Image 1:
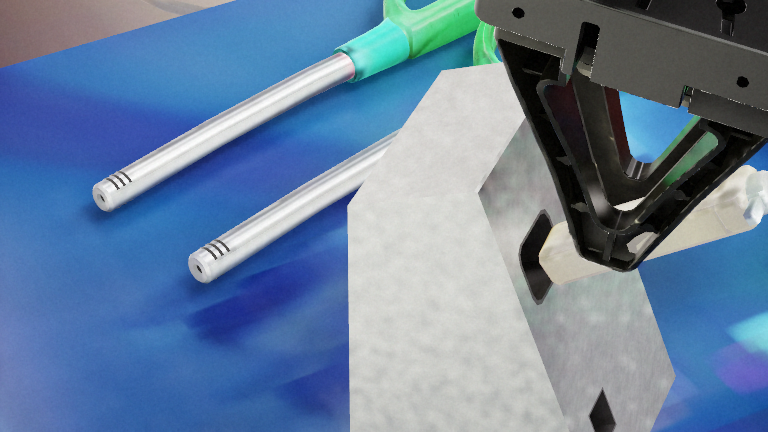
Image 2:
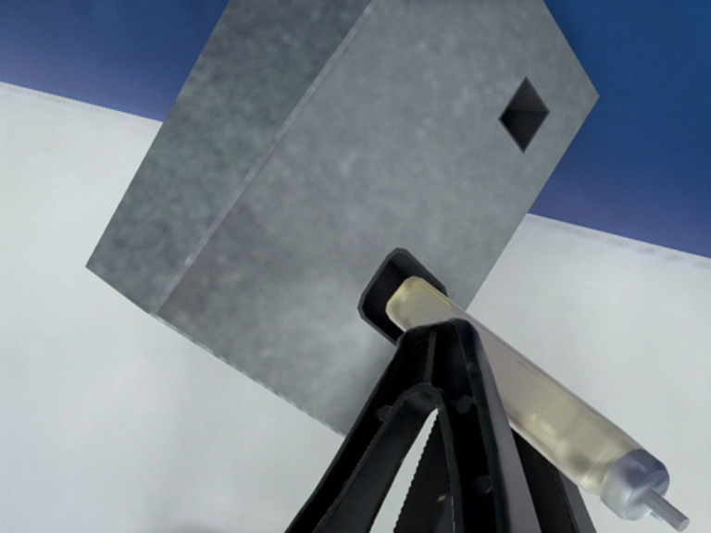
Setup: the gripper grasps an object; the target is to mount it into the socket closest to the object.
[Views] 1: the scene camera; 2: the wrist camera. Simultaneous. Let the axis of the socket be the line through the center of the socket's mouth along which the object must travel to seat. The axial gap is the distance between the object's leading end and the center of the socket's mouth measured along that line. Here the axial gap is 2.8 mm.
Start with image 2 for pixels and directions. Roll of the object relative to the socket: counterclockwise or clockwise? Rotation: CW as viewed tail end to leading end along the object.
Counterclockwise

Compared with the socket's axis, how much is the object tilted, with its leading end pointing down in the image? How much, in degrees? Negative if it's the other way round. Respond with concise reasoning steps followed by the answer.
Leading end at (414, 304)
50 mm back along its center line: (596, 453)
If it were straight, that would be at (635, 395)
The difference has a component of 69.0 px down in the image
At about 6.81 px/mm, that's 69.0 / 6.81 = 10.1 mm
Its tail end leans asin(10.1 / 50) = 12° that way, so its leading end points up in the image
=> -12

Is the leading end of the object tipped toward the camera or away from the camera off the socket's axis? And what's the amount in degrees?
Away, 2°
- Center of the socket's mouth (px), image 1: (541, 256)
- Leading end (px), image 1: (552, 256)
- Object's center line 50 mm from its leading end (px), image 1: (735, 201)
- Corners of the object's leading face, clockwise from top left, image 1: (551, 223), (571, 253), (553, 289), (533, 259)
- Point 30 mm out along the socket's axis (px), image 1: (659, 245)
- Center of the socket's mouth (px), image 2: (404, 301)
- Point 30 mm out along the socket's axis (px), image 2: (517, 348)
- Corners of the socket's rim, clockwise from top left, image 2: (397, 246), (448, 295), (411, 354), (356, 309)
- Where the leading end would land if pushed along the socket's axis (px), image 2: (405, 300)
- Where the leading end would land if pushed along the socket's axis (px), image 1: (541, 257)

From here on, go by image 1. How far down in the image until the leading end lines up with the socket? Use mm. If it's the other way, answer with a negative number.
-0.1
